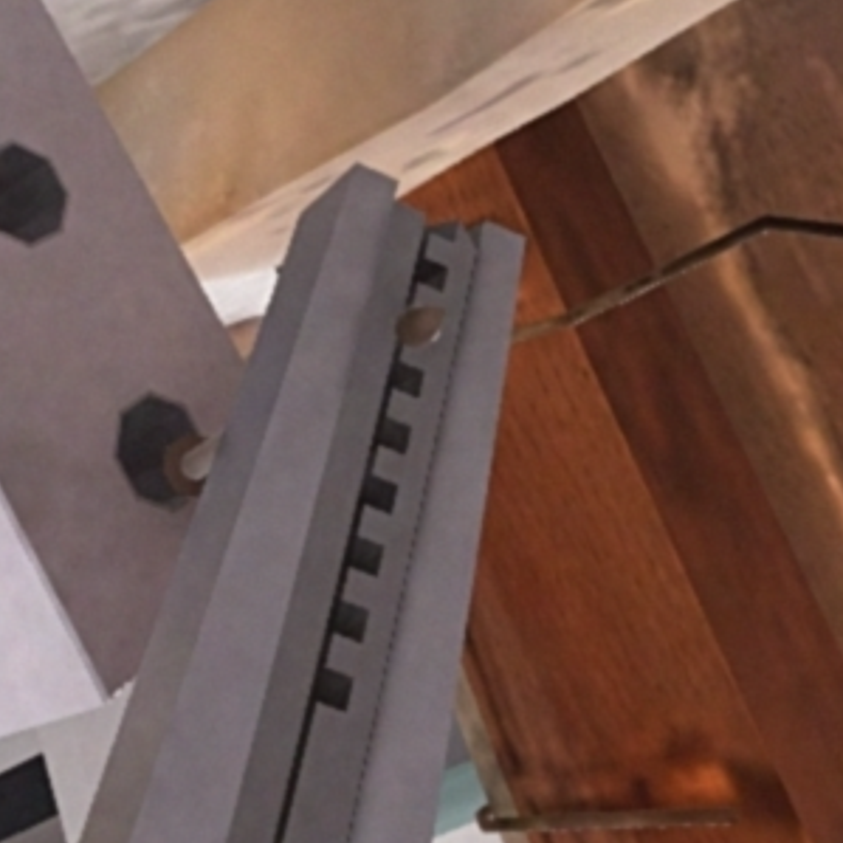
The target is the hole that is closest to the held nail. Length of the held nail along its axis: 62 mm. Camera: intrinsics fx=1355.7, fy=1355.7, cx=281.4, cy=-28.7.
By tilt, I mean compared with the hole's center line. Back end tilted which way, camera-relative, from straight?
Toward the camera.

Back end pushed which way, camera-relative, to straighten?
Away from the camera.

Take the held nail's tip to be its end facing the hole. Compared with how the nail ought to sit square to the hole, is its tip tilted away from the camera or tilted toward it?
Away from the camera

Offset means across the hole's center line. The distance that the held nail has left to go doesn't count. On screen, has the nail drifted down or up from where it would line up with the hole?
Down

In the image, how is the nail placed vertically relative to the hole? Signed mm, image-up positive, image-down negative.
-2.8 mm
